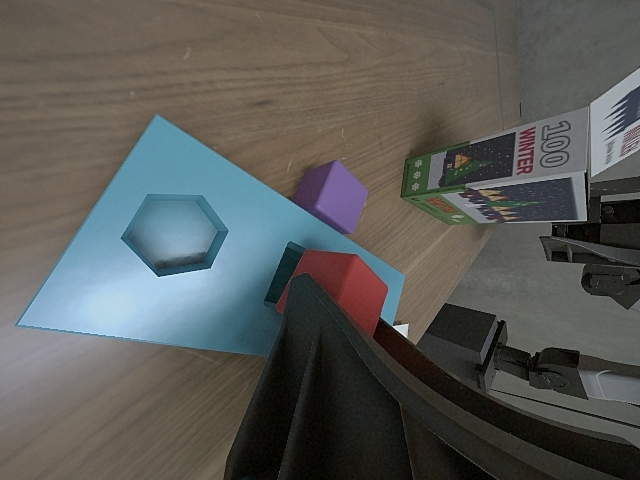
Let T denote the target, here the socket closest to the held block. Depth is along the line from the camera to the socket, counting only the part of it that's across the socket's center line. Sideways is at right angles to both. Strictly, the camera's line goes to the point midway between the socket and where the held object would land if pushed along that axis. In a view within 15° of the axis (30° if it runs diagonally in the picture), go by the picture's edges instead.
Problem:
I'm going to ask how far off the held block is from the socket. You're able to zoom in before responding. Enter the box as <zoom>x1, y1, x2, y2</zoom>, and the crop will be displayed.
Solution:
<zoom>200, 190, 380, 370</zoom>
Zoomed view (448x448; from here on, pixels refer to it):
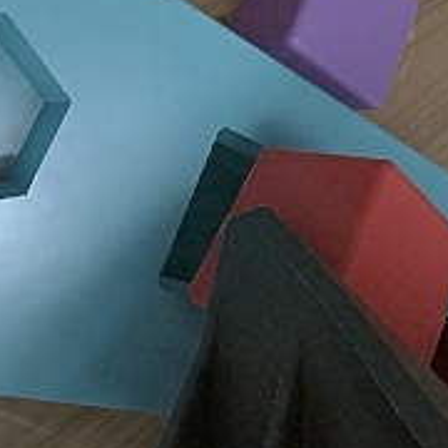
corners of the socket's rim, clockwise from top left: (221, 123), (333, 182), (284, 323), (154, 287)
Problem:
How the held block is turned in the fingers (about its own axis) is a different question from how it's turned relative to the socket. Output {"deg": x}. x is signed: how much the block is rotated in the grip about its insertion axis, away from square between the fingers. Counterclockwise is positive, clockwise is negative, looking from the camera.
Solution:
{"deg": -8.5}
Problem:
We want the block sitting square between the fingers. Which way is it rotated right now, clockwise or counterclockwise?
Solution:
Right now it's rotated clockwise, by 8.5°.
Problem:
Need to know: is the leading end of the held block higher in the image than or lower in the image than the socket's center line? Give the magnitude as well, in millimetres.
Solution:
3 mm lower
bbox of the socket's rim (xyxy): [154, 123, 333, 323]
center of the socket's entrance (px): (254, 228)
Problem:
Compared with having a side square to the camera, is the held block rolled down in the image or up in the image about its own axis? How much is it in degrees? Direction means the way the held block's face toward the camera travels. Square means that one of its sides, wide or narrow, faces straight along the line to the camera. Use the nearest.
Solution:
11.5 degrees up
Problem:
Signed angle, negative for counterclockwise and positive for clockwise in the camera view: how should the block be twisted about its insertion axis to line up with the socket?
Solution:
-9.4°
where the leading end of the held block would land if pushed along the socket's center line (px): (266, 246)
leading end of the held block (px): (275, 249)
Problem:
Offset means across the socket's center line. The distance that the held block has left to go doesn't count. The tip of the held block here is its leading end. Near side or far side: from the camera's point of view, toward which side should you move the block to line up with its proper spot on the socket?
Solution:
Near side
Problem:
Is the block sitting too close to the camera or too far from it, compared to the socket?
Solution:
Too far
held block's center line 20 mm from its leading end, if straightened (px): (325, 267)
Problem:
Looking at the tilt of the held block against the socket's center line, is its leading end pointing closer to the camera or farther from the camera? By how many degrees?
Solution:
5.6 degrees closer
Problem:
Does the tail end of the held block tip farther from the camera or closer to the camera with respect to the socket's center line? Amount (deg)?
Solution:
5.6 degrees farther
